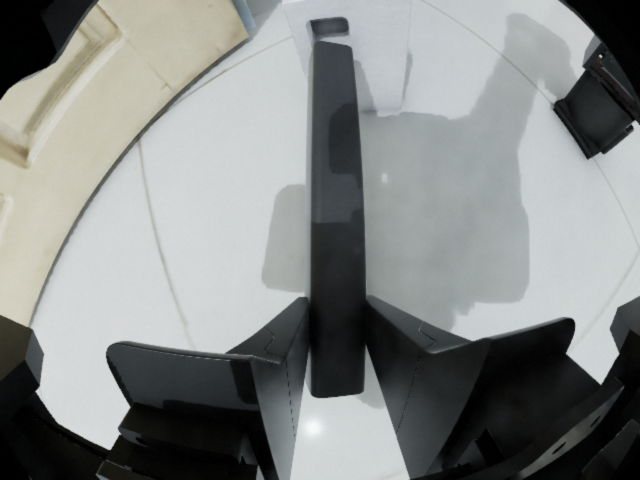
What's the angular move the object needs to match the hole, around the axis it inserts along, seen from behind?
21 degrees counterclockwise

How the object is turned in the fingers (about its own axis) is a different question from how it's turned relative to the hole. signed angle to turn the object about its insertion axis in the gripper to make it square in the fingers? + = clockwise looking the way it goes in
-10°

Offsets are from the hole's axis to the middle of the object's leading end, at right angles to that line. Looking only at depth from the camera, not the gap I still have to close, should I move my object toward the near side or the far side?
Toward the near side.

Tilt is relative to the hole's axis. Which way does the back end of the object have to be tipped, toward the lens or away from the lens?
Toward the lens

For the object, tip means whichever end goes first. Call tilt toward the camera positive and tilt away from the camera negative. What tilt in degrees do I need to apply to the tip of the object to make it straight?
-4°

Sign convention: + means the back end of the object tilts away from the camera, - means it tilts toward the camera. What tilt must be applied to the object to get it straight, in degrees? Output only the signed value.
-4
